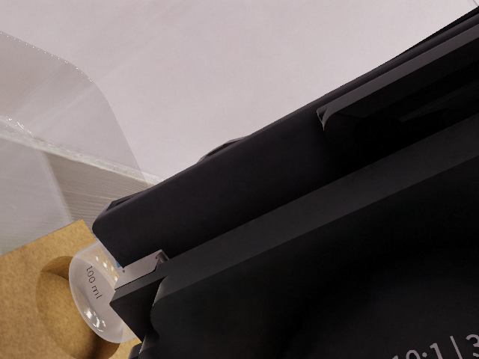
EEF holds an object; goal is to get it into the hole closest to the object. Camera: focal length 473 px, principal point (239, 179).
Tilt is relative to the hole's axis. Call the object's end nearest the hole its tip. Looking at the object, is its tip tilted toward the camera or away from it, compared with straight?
toward

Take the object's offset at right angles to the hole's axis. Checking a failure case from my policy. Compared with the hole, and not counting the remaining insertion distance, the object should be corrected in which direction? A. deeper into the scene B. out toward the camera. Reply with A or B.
A

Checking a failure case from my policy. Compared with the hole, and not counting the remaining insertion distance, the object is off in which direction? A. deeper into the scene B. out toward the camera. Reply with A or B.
B
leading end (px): (99, 297)
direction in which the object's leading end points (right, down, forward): [-0.86, 0.49, 0.13]
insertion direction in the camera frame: [-0.82, 0.51, 0.27]
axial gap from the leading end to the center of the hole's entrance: 9.9 mm
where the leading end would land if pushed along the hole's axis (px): (80, 308)
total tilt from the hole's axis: 8°
